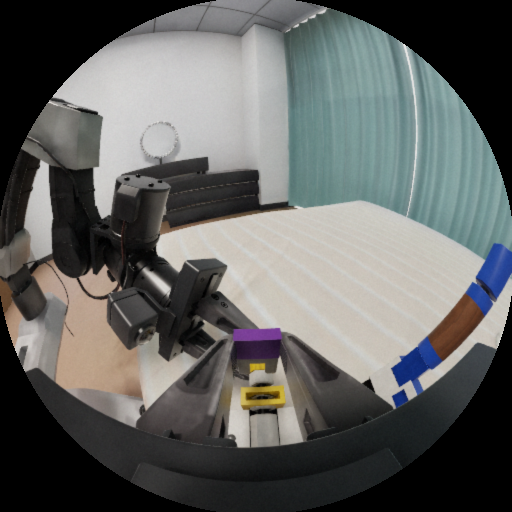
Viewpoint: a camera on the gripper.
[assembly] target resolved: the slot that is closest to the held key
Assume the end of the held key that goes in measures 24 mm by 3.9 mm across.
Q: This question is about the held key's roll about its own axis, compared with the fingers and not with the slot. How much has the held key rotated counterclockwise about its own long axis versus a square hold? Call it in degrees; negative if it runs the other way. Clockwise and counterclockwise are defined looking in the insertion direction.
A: -1
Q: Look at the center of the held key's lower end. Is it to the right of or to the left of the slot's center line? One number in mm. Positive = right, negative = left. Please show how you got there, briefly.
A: Bottom at (257,373), slot at (262,395)
Gap along the axis ≈ 20.0 mm
Pushed straight in, it lands at (257,382)
Its miss has a component of 4.8 px left
Scale that way ≈ 1.36 px/mm
Offset = 4.8 / 1.36 = 3.5 mm
Answer: -3.5
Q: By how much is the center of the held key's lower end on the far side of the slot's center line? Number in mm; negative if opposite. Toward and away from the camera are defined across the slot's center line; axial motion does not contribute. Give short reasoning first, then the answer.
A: Bottom at (257,373), slot at (262,395)
Gap along the axis ≈ 20.0 mm
Pushed straight in, it lands at (257,382)
Its miss has a component of 13.9 px to the far side
Scale that way ≈ 1.19 px/mm
Offset = 13.9 / 1.19 = 11.7 mm
Answer: 11.7
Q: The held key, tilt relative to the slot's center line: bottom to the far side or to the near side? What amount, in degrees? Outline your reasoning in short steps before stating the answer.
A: If it were straight, the held key would be seen about 22° from end-on
It's seen about 28° from end-on
Its tail end leans 28 - 22 = 6° to the far side, so its bottom points to the near side
Answer: near side, 6 degrees
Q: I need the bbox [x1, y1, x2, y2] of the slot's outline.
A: [245, 390, 280, 400]
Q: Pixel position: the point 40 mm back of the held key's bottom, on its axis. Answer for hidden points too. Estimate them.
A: (257,337)
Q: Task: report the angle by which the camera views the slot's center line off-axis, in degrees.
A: 14 degrees
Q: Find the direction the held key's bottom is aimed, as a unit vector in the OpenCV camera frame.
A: [0.01, 0.91, 0.42]
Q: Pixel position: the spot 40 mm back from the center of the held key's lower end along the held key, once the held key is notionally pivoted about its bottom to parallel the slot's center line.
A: (256,343)
